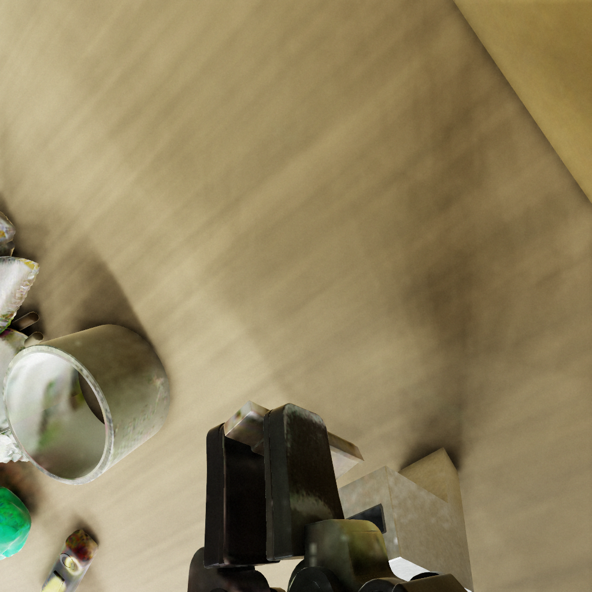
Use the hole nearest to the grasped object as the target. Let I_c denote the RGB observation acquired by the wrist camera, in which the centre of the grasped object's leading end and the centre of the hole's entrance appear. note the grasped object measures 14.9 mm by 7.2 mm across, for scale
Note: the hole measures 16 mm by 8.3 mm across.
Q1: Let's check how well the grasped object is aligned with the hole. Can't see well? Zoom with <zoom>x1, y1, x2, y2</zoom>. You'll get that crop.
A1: <zoom>190, 342, 440, 592</zoom>
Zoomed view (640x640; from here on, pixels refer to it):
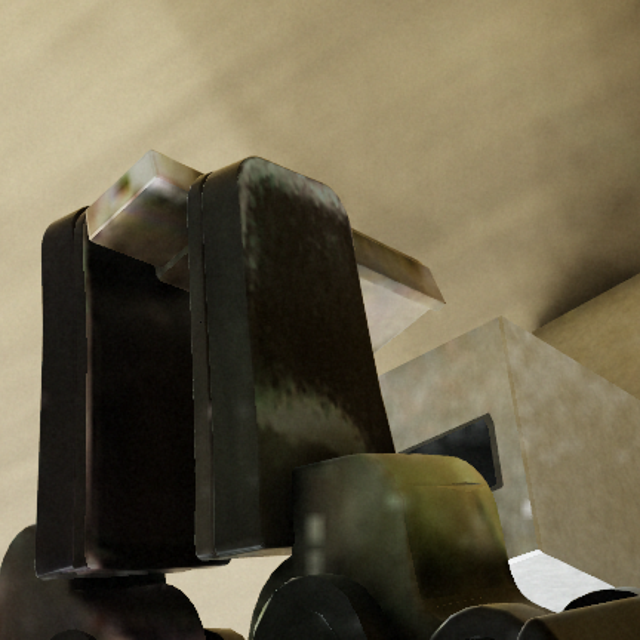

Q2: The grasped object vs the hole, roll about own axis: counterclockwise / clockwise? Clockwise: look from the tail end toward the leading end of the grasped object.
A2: Counterclockwise

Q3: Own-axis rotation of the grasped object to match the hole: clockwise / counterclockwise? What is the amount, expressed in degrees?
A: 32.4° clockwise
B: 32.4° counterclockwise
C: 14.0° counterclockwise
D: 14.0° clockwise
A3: D

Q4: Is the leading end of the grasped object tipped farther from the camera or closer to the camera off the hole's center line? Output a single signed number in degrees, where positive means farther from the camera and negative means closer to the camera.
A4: 10.4

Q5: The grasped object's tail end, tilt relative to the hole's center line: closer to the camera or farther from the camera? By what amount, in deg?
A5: Closer, 10.4°

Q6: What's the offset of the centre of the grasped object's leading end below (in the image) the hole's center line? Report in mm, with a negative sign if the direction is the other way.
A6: -15.0

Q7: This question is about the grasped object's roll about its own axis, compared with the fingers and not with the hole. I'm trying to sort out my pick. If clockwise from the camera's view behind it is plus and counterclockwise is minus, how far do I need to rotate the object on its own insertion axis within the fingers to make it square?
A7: 15.9°

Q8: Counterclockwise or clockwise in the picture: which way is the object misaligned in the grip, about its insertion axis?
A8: counterclockwise

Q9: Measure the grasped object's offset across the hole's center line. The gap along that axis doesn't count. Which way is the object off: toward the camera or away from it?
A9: Away from the camera, 7.4 mm.

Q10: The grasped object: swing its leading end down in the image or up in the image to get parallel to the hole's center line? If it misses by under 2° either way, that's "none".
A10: Down
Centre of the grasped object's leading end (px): (399, 313)
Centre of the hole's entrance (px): (445, 469)
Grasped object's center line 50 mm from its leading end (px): (142, 203)
